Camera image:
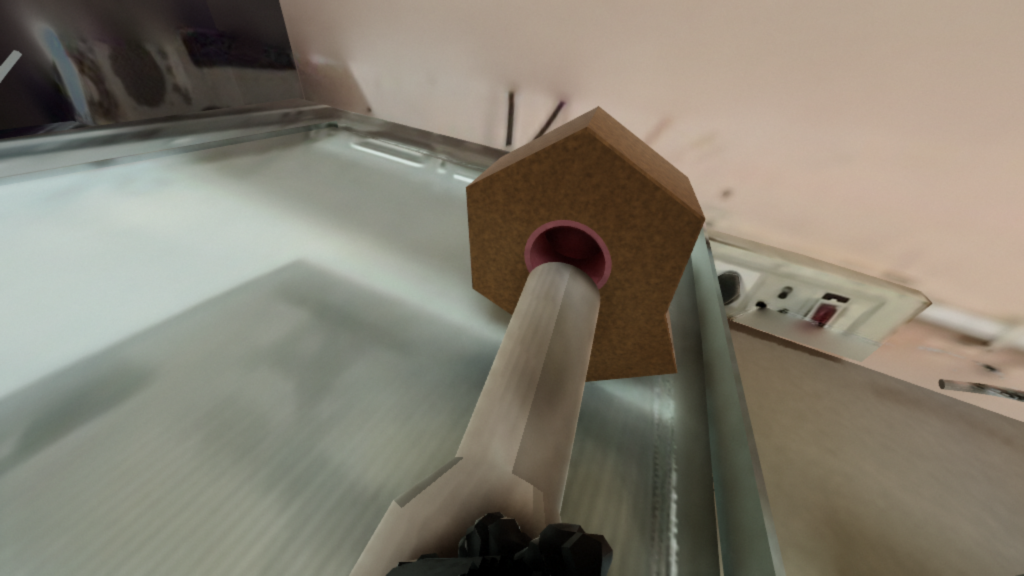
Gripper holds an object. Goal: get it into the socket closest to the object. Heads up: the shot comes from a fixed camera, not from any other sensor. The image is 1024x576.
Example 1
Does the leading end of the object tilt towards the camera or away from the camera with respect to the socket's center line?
towards

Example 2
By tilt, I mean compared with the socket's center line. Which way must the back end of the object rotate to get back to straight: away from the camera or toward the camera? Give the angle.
Toward the camera, 4.2°
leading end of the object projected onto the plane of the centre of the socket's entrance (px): [572, 257]

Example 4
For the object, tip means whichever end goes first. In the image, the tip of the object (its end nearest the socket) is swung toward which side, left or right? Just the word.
right

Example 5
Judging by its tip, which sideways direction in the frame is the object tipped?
Right
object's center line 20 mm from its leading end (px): [535, 366]
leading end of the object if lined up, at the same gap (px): [556, 297]
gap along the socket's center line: 15.5 mm

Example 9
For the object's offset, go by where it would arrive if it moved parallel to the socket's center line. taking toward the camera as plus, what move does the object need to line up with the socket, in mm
-1.7 mm
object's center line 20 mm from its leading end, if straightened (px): [543, 363]
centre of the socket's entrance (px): [567, 261]
